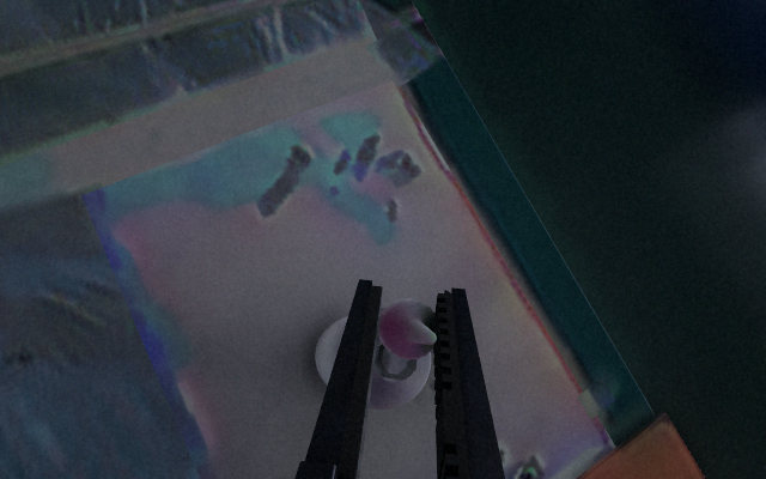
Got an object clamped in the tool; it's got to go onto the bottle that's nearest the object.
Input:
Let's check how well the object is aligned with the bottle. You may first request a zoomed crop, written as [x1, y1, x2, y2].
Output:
[300, 240, 500, 440]
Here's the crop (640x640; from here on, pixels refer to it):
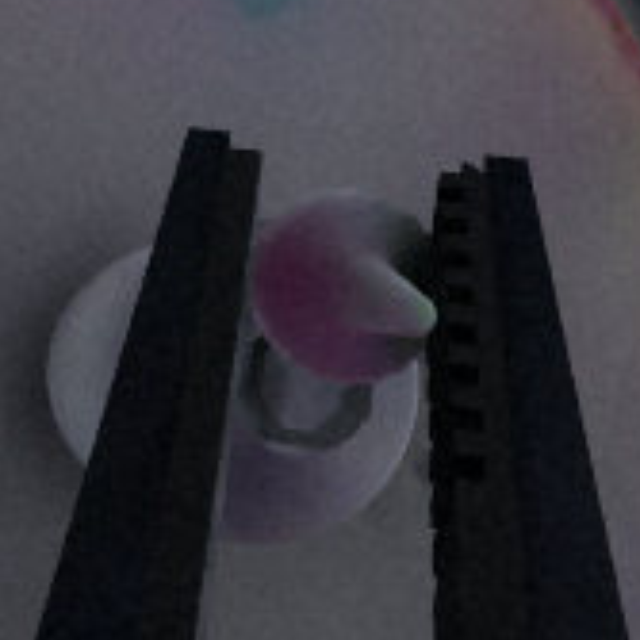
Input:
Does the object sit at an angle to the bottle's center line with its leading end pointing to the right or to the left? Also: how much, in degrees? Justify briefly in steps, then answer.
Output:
Leading end at (333, 279)
30 mm back along its center line: (396, 307)
If it were straight, that would be at (428, 249)
The difference has a component of 32.8 px to the left
At about 13.61 px/mm, that's 32.8 / 13.61 = 2.4 mm
Its tail end leans asin(2.4 / 30) = 5° that way, so its leading end points to the right
=> 5 deg right
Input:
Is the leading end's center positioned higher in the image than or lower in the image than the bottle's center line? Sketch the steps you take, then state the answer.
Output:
Leading end at (333, 279), bottle at (311, 379)
Gap along the axis ≈ 3.1 mm
Pushed straight on, it lands at (326, 281)
Its miss has a component of 98.0 px toward the top of the picture
Scale that way ≈ 11.02 px/mm
Offset = 98.0 / 11.02 = 8.9 mm
=> Higher
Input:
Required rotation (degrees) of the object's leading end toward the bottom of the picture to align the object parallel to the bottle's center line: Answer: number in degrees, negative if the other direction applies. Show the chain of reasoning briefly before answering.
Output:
Leading end at (333, 279)
30 mm back along its center line: (396, 307)
If it were straight, that would be at (428, 249)
The difference has a component of 57.7 px toward the bottom of the picture
At about 14.35 px/mm, that's 57.7 / 14.35 = 4.0 mm
Its tail end leans asin(4.0 / 30) = 8° that way, so its leading end points toward the top of the picture
=> 8
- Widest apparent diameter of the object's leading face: 185 px
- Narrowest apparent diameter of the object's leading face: 176 px
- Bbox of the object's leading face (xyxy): [245, 188, 422, 372]
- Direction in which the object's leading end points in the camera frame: [-0.10, 0.14, 0.99]
